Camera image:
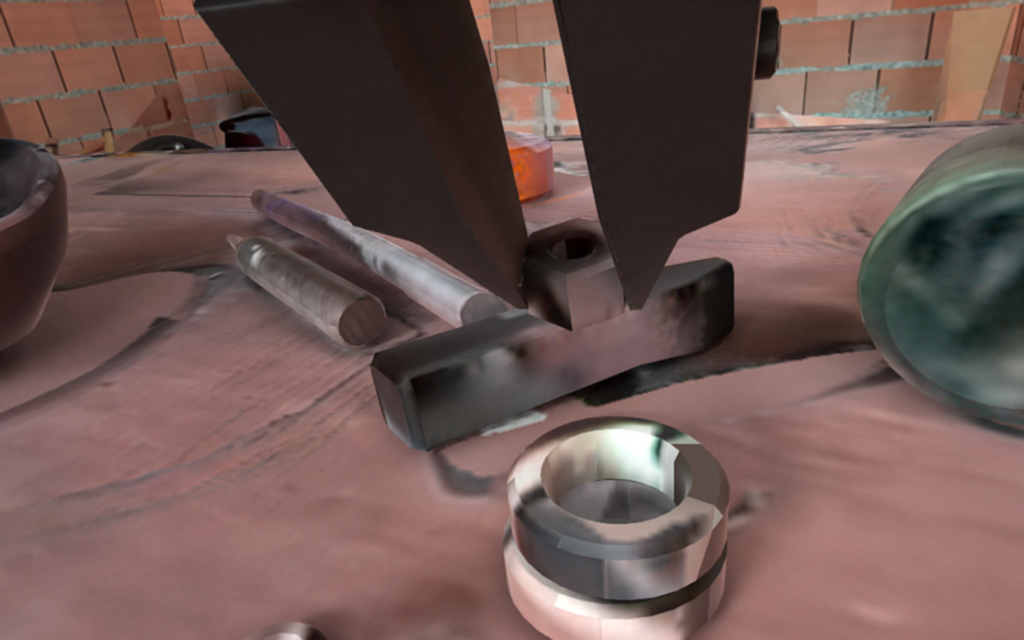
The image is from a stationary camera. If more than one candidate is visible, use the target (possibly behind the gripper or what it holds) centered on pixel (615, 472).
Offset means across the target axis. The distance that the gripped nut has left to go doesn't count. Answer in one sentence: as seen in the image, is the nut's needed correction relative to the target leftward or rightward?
Its needed correction is rightward.
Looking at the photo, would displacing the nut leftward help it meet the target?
No
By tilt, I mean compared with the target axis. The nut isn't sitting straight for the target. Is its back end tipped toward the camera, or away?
Toward
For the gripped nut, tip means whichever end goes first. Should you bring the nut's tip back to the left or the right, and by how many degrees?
The left, 2°
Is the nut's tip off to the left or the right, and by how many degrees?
The right, 2°
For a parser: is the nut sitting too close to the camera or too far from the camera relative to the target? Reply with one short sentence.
It is too close to the camera.
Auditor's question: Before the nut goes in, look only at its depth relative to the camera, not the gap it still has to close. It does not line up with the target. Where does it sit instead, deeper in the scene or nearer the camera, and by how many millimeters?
Nearer the camera, 3 mm
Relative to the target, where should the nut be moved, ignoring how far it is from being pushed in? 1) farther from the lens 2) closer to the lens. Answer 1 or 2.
1
